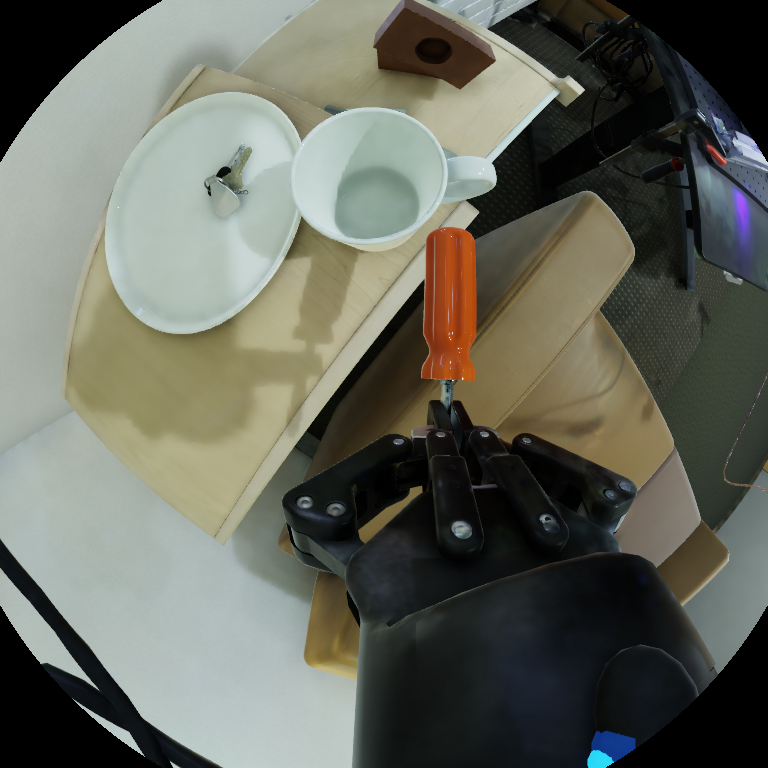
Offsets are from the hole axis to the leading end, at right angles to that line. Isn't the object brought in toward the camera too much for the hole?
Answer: No
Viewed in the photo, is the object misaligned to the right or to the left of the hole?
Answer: Right
